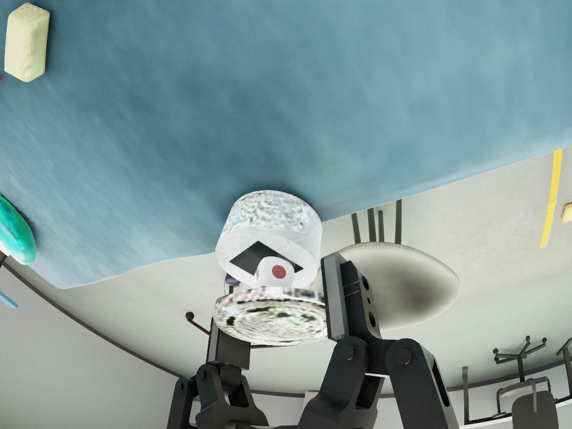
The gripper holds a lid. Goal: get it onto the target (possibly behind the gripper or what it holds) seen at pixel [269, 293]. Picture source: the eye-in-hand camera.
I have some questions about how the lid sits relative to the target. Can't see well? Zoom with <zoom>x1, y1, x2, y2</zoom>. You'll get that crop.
<zoom>180, 210, 360, 390</zoom>
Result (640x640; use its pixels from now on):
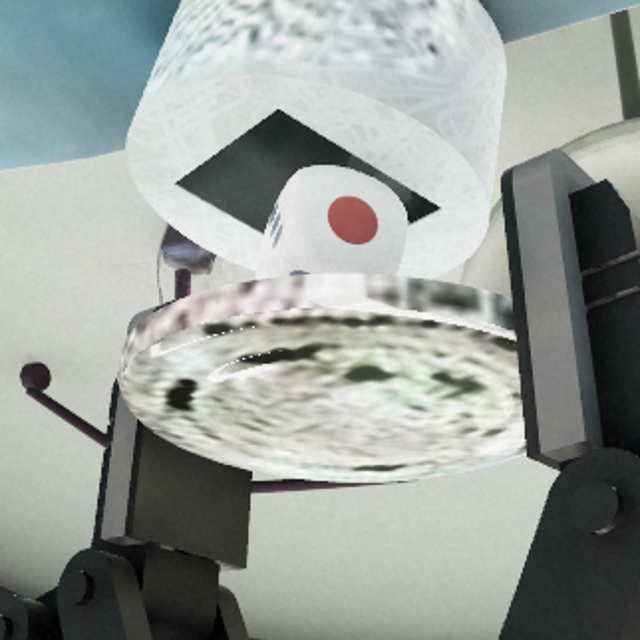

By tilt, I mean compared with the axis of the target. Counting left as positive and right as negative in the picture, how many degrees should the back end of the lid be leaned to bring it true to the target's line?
9°

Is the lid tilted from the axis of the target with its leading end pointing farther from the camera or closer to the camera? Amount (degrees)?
Farther, 1°

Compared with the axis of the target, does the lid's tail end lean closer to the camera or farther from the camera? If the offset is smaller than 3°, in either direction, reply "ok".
ok

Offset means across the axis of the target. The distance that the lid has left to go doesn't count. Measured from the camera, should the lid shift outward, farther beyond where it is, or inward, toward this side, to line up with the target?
Outward

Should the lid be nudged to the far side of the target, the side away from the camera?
Yes

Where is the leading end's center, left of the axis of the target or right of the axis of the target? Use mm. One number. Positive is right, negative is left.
+7.2

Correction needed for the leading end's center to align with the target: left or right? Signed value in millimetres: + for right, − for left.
-7.2

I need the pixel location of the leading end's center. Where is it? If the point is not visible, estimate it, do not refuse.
(354, 386)

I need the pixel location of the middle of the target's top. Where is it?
(318, 297)

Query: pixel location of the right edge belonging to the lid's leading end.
(578, 393)

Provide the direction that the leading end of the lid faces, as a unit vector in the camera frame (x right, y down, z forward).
[0.00, -0.72, 0.69]

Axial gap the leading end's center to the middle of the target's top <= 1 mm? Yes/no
No

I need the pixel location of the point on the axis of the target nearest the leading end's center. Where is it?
(296, 393)

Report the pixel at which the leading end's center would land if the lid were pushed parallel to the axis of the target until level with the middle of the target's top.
(374, 286)
